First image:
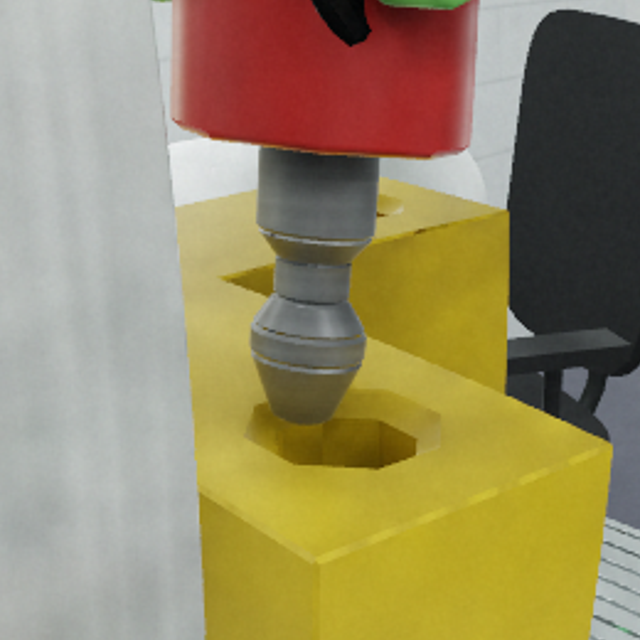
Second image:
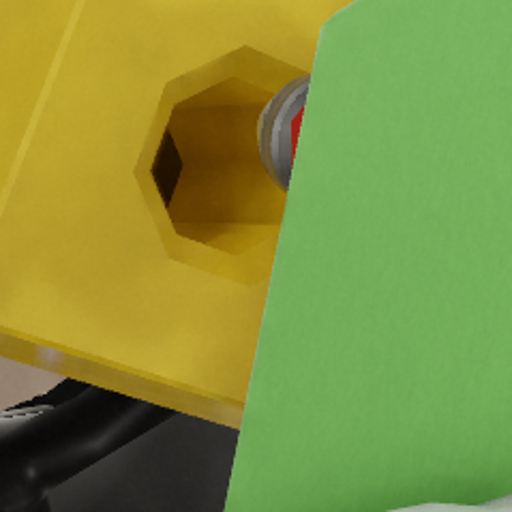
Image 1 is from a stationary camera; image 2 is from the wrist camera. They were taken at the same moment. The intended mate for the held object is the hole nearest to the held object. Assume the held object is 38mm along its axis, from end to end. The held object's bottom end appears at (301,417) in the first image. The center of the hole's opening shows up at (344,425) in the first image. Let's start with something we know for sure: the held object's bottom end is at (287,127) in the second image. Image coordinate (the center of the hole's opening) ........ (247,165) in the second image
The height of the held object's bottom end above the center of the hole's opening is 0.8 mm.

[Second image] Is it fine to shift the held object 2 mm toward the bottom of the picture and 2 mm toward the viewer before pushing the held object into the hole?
No. Tilt the held object's back end 8.0 degrees toward the top of the picture and 2.9 degrees away from the viewer, pivoting on its leading end. Then make that move, and guide it straight in.

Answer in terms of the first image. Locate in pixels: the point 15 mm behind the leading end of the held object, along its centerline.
(318,173)

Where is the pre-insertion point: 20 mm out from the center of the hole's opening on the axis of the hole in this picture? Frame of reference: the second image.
(448,159)

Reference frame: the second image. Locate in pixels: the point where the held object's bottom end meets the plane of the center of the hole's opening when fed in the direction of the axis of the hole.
(279,127)

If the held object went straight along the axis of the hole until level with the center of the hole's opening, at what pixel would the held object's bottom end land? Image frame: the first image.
(301,430)
